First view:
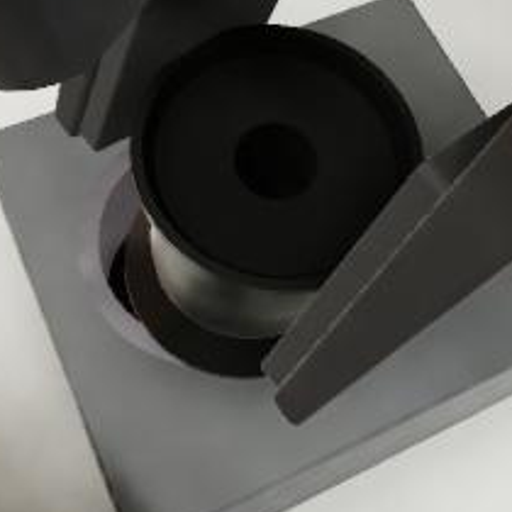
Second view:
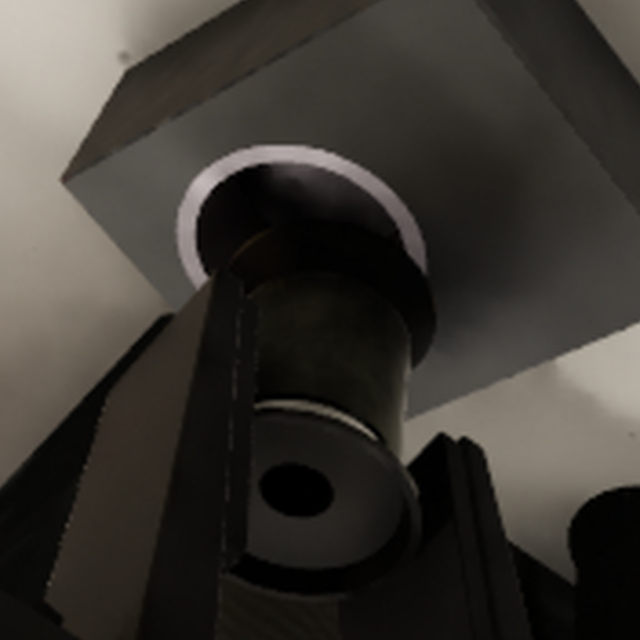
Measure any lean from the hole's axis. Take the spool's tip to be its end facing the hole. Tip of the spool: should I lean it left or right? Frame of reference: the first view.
Right.

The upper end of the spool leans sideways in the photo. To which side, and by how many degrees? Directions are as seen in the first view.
Right, 4°

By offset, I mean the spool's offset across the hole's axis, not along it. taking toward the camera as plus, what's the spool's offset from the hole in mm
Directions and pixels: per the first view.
+5.6 mm

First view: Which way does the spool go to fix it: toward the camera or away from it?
Away from the camera, 5.6 mm.

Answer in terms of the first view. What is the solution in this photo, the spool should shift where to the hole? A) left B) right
A
